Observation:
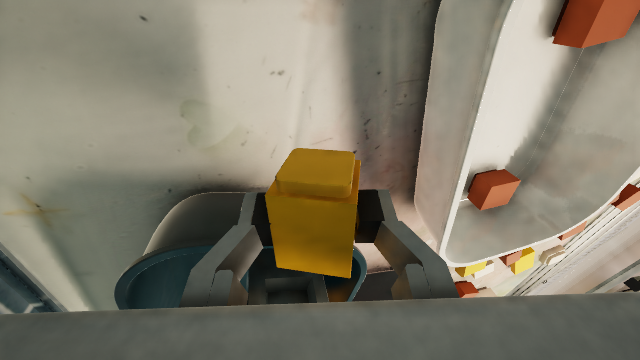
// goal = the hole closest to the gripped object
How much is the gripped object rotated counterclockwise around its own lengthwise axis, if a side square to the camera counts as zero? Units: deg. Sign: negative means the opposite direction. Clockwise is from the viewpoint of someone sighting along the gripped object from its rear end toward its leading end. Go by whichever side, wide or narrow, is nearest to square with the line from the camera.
-11

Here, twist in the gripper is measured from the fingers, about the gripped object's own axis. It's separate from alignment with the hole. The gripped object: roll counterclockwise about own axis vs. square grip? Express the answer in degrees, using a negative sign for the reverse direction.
-12

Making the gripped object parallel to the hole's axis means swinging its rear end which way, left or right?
Right

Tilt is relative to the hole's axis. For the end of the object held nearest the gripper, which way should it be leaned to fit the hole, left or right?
right

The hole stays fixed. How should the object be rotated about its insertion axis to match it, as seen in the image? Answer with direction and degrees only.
counterclockwise 23 degrees

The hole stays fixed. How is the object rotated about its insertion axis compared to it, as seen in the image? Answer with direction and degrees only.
clockwise 23 degrees

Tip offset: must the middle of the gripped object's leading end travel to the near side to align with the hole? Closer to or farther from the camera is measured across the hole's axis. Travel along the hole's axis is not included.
No

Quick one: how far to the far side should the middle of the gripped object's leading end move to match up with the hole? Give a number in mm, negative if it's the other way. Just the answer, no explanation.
5.4

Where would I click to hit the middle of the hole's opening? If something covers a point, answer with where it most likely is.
(292, 300)

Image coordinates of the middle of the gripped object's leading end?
(319, 244)

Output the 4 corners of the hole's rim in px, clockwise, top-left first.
(265, 278), (311, 276), (321, 325), (266, 331)

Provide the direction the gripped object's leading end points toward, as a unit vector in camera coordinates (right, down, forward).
[0.01, 0.85, 0.53]

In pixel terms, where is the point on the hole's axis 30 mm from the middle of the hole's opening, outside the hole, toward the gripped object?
(300, 273)

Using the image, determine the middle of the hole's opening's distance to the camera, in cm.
17.3 cm

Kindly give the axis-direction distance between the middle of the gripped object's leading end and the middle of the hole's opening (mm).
64.3 mm

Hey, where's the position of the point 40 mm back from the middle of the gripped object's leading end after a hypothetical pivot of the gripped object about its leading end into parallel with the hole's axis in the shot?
(344, 176)

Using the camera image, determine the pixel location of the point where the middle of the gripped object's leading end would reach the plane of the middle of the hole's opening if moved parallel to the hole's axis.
(295, 311)

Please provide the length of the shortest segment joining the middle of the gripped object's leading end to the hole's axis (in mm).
6.8 mm
